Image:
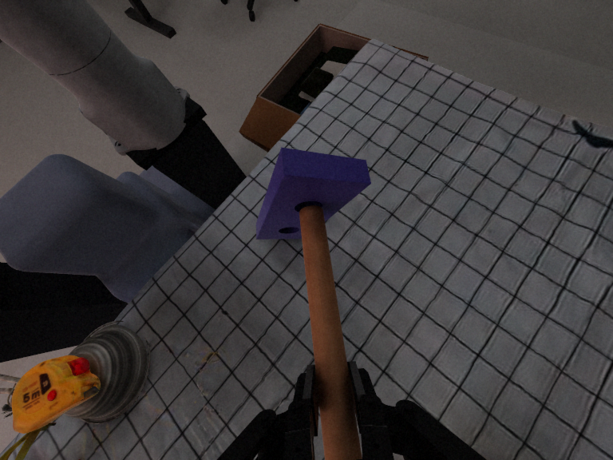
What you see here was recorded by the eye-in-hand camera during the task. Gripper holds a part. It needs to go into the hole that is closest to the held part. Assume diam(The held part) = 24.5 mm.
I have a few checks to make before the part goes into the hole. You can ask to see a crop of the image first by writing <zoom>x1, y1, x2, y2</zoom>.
<zoom>230, 170, 370, 310</zoom>
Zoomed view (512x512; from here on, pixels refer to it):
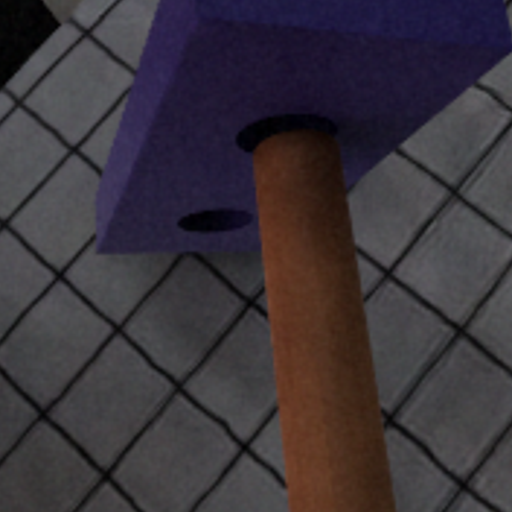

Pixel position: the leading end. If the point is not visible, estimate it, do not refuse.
(295, 150)

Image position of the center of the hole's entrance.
(286, 136)

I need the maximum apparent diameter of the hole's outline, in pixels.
102 px

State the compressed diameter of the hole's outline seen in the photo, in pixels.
41 px

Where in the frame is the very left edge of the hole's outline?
(236, 142)

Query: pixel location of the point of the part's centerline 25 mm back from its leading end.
(306, 232)

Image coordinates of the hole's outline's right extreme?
(337, 129)

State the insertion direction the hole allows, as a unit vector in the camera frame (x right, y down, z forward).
[-0.11, -0.95, 0.29]

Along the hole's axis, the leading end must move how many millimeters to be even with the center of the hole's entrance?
4 mm

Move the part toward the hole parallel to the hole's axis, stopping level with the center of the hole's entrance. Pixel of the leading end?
(293, 135)

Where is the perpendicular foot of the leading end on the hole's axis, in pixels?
(288, 150)

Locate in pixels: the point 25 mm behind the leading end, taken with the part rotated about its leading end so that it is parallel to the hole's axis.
(306, 236)

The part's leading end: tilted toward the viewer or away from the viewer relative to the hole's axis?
away

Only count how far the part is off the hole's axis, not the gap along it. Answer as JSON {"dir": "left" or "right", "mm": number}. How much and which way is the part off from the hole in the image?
{"dir": "right", "mm": 2}

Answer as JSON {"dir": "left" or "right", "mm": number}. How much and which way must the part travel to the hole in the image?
{"dir": "left", "mm": 2}
